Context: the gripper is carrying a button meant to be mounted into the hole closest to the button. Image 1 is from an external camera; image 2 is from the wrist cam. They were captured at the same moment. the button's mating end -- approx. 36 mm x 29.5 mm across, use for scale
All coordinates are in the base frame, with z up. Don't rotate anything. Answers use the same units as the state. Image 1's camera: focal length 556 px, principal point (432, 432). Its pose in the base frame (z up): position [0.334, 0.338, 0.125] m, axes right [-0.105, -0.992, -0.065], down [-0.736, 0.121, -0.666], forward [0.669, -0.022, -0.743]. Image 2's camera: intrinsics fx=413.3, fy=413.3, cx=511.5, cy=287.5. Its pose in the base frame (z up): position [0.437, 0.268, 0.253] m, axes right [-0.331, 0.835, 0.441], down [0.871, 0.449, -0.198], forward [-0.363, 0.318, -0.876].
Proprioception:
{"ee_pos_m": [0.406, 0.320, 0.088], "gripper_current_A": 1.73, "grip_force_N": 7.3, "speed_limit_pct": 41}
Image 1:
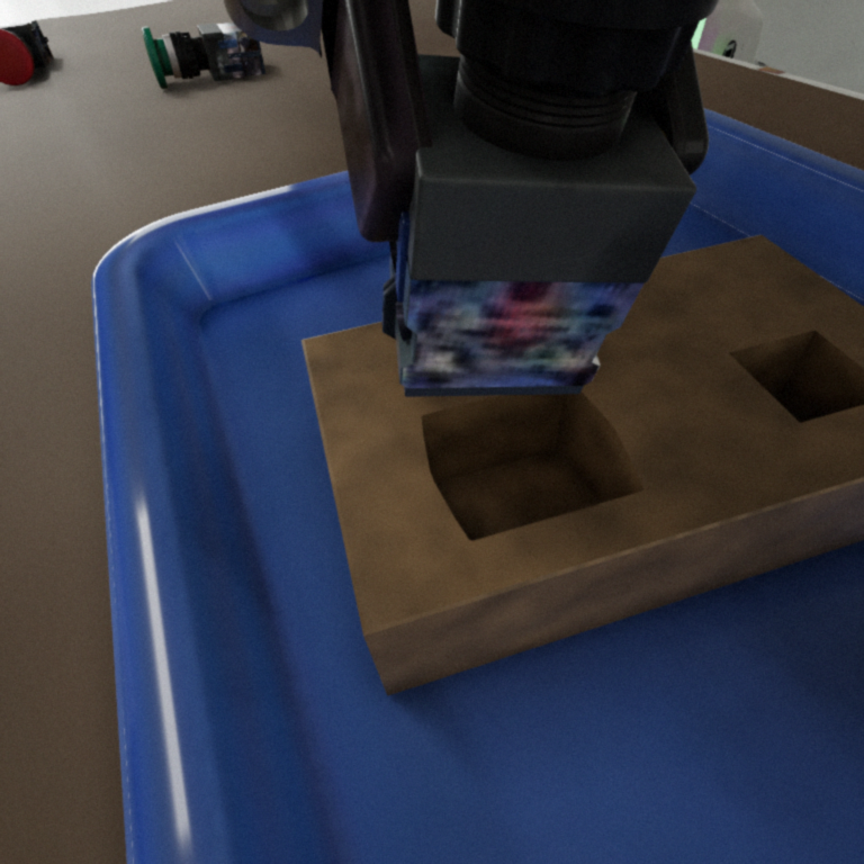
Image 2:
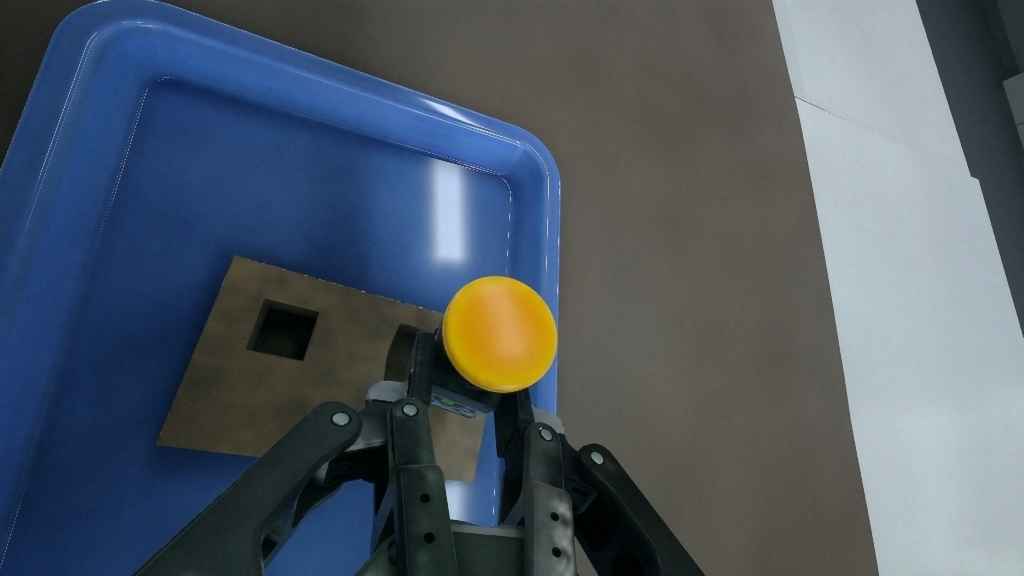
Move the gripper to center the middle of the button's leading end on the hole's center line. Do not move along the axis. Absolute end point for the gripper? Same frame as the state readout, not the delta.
[0.400, 0.312, 0.088]
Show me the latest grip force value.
7.3 N
